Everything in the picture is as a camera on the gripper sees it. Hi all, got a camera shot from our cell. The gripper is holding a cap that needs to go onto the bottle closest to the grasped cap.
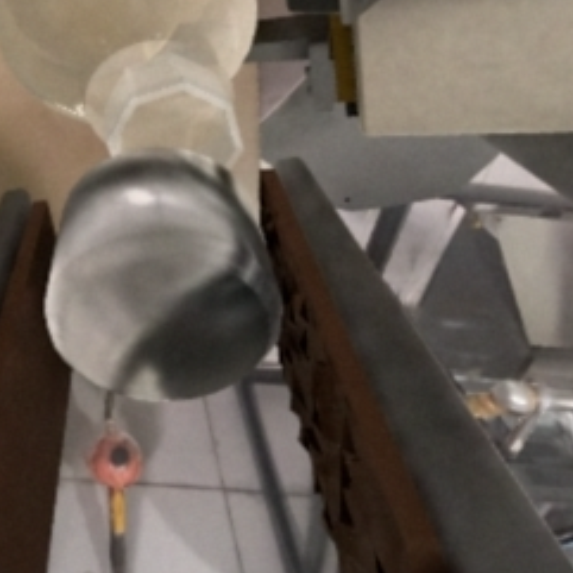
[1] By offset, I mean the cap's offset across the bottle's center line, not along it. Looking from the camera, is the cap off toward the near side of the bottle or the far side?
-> Far side

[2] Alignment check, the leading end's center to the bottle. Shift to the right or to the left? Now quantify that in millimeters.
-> 6 mm right

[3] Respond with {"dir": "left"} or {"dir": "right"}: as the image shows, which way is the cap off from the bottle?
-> {"dir": "left"}

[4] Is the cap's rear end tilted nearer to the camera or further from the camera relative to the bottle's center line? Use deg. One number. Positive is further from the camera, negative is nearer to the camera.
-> 3

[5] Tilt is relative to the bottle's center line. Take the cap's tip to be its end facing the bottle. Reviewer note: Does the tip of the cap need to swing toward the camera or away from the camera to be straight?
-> The tip needs to swing 3° away from the camera.

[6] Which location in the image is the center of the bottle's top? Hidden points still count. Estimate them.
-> [176, 147]

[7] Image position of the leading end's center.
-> [157, 229]

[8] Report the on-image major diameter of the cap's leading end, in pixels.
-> 195

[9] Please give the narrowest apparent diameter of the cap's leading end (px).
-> 152

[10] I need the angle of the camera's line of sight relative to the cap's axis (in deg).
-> 40

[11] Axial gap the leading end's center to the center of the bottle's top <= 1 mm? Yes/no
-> No

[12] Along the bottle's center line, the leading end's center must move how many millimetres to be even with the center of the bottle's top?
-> 18 mm

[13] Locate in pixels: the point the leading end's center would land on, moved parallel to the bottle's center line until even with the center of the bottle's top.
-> [146, 171]
